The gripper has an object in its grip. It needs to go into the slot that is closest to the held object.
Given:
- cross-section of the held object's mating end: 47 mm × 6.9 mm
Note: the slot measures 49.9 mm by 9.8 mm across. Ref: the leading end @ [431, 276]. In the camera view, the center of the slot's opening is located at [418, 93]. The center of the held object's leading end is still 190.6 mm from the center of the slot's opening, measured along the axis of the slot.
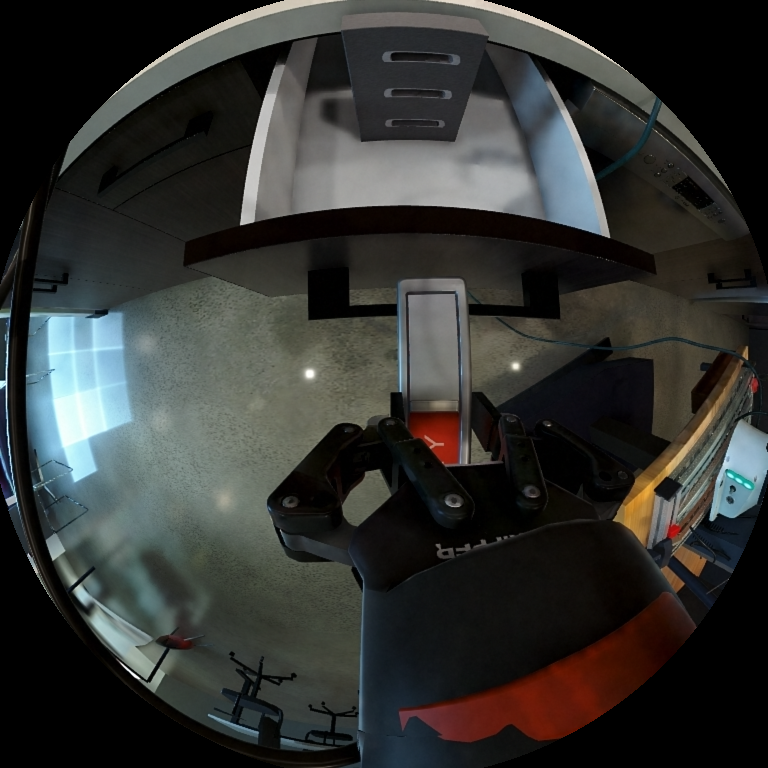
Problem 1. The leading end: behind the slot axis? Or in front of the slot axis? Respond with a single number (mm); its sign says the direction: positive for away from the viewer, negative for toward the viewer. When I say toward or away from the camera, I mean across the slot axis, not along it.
-2

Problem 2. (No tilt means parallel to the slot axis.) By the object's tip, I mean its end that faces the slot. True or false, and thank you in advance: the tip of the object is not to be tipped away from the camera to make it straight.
True

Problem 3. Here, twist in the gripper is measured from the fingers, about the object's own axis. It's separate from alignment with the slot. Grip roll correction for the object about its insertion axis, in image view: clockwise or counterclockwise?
clockwise

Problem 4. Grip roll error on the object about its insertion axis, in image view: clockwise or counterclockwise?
counterclockwise

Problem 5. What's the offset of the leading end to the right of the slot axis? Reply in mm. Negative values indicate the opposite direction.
-7

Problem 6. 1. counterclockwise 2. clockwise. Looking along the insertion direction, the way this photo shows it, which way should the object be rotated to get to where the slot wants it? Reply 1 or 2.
2

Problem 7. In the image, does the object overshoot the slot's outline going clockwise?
No.

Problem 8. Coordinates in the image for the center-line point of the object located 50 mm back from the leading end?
[434, 349]

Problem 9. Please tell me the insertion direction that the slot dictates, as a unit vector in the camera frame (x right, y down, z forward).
[-0.04, -0.99, -0.15]

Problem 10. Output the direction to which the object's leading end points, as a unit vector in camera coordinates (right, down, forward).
[-0.01, -1.00, 0.02]

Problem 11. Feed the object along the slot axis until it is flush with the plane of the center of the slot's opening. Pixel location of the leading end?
[409, 92]

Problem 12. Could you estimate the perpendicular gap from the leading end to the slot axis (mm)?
8 mm
